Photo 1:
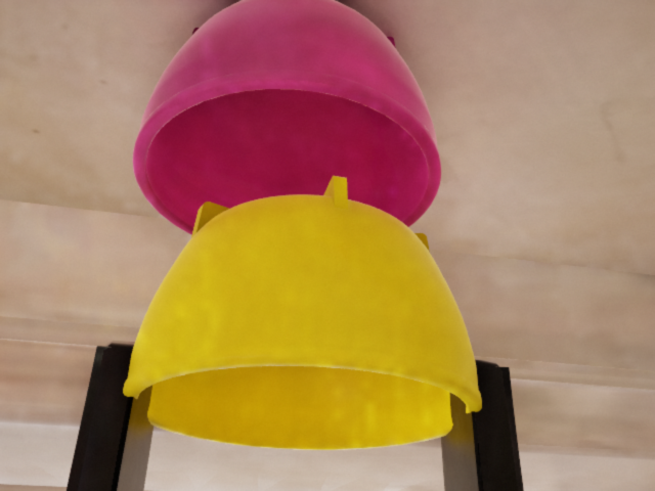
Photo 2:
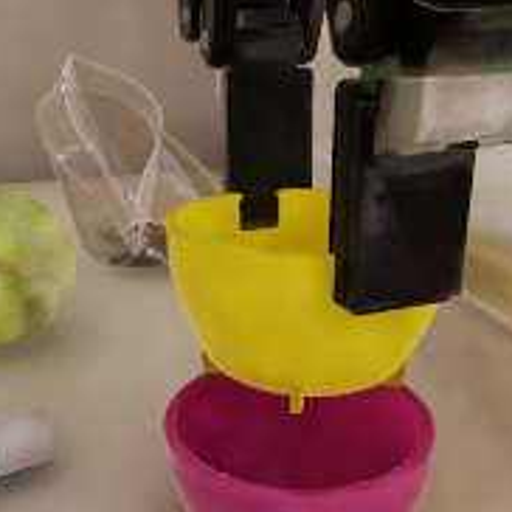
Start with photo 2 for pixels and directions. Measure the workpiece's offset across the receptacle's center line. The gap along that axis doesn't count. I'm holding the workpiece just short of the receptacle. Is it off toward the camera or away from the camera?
It's off away from the camera.
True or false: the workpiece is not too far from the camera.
False
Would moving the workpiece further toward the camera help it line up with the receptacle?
Yes
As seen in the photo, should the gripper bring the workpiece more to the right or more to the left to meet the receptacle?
It should bring it more to the left.
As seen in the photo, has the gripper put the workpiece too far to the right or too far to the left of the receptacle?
It has put it too far to the right.
